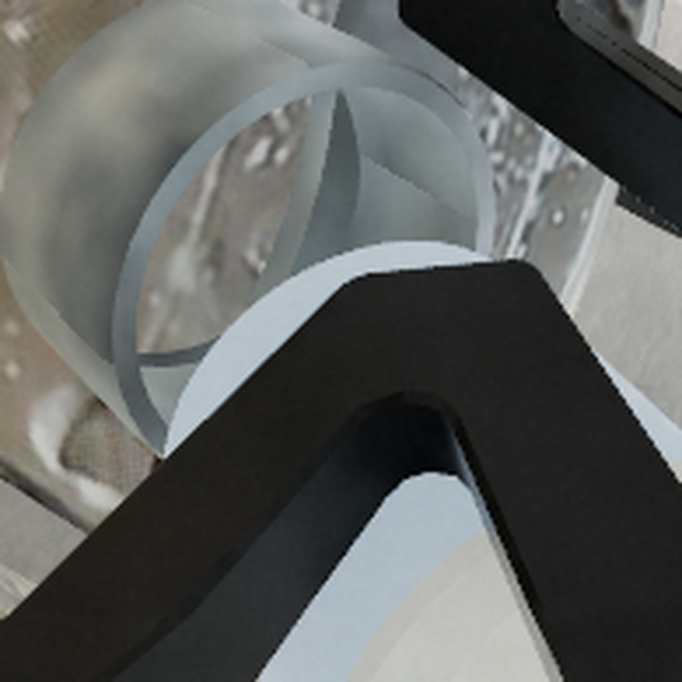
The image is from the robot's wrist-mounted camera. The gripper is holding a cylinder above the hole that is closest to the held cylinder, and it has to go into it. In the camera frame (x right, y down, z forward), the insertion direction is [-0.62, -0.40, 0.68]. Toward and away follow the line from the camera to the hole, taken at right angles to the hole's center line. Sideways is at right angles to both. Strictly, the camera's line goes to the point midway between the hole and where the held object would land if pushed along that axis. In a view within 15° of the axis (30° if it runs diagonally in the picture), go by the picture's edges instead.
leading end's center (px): (357, 421)
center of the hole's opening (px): (319, 284)
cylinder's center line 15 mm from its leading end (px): (445, 531)
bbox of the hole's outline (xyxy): [135, 88, 478, 464]
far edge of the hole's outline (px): (423, 370)
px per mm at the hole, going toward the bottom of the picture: 11.8
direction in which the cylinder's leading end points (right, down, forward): [-0.47, -0.46, 0.76]

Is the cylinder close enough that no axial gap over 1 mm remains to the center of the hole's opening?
no
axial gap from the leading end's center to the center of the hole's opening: 9.6 mm
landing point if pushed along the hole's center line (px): (292, 368)

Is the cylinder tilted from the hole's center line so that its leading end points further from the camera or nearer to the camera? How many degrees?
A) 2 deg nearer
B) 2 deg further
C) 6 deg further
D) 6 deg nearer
C

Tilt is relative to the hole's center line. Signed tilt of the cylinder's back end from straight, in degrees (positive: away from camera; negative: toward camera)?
-6°

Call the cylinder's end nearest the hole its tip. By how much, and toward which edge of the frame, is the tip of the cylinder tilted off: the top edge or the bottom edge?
8° toward the top edge

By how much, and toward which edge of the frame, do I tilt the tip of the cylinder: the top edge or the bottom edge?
8° toward the bottom edge
